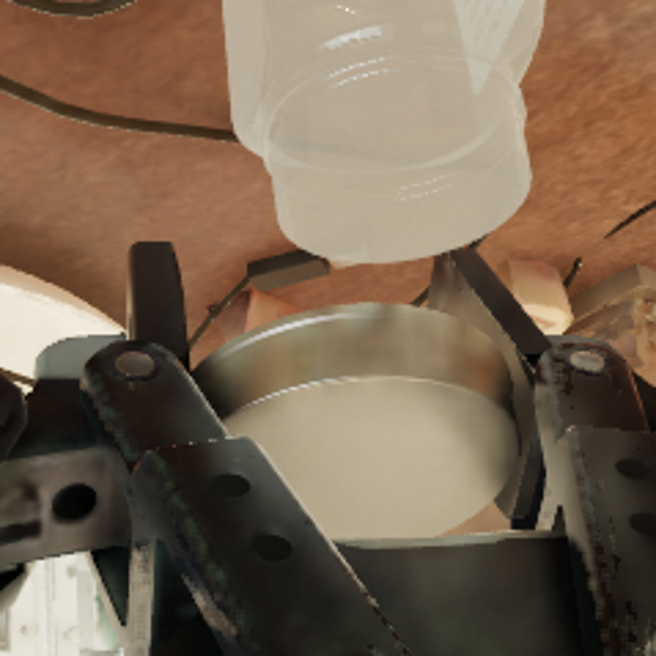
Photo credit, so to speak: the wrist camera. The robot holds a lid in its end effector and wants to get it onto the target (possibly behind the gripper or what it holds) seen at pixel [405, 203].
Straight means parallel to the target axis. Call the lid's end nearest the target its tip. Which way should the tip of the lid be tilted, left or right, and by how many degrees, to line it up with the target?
Right, 2 degrees

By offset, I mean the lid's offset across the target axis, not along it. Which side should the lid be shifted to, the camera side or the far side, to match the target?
The camera side, 1.5 mm.

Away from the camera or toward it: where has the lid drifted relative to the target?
Away from it

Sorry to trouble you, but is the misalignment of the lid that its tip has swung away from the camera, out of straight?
Yes

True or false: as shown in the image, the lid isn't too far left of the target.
False
